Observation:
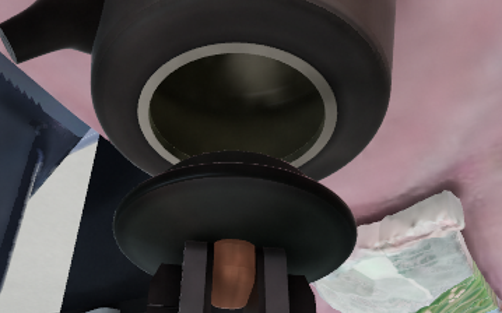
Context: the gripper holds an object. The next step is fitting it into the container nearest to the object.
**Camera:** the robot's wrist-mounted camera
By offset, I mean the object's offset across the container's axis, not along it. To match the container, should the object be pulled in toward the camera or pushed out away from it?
Pushed out
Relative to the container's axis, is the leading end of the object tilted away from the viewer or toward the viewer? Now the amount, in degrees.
0°
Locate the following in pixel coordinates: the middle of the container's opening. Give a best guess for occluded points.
(235, 122)
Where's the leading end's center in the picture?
(233, 201)
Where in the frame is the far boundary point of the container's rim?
(232, 175)
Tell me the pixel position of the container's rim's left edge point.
(148, 120)
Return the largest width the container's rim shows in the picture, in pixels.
177 px
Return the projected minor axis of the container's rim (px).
122 px
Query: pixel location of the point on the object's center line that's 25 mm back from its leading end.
(230, 287)
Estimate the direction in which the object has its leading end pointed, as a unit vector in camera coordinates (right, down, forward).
[0.08, -0.85, 0.53]
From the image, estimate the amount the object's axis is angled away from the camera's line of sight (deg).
56°
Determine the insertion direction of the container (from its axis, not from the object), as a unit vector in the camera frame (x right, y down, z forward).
[0.09, -0.85, 0.53]
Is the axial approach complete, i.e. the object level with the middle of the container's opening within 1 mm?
No
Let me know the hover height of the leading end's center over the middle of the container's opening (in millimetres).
30 mm
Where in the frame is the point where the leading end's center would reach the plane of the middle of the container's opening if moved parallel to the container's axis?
(237, 116)
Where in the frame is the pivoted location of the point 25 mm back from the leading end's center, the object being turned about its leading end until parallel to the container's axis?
(229, 287)
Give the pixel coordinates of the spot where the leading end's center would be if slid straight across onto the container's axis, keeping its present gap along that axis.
(231, 206)
